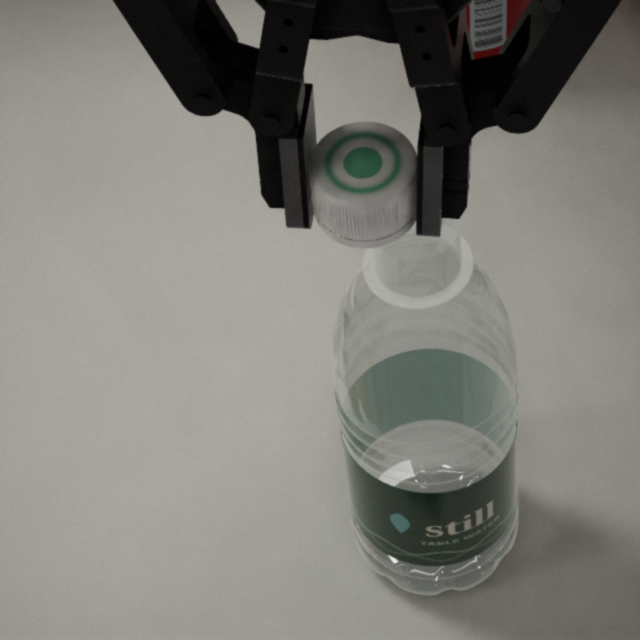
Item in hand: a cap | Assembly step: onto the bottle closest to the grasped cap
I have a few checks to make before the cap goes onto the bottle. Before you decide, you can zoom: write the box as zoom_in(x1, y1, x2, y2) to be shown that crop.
zoom_in(230, 60, 510, 340)
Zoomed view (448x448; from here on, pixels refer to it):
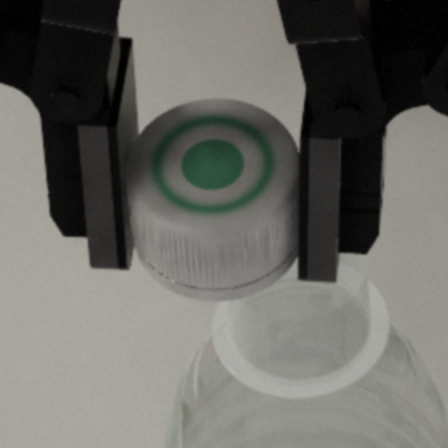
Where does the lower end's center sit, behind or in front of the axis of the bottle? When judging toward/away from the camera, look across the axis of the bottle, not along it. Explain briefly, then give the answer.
Lower end at (219, 232), bottle at (296, 263)
Gap along the axis ≈ 6.3 mm
Pushed straight on, it lands at (221, 254)
Its miss has a component of 14.2 px away from the viewer
Scale that way ≈ 4.47 px/mm
Offset = 14.2 / 4.47 = 3.2 mm
=> behind
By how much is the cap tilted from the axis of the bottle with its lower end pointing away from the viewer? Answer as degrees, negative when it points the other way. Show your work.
If it were straight, the cap would be seen about 38° from end-on
It's seen about 37° from end-on
Its tail end leans 38 - 37 = 1° toward the viewer, so its lower end points away from the viewer
=> +1
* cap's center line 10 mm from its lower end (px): (216, 198)
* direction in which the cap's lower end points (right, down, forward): [0.07, 0.55, 0.83]
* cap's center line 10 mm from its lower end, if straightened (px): (215, 197)
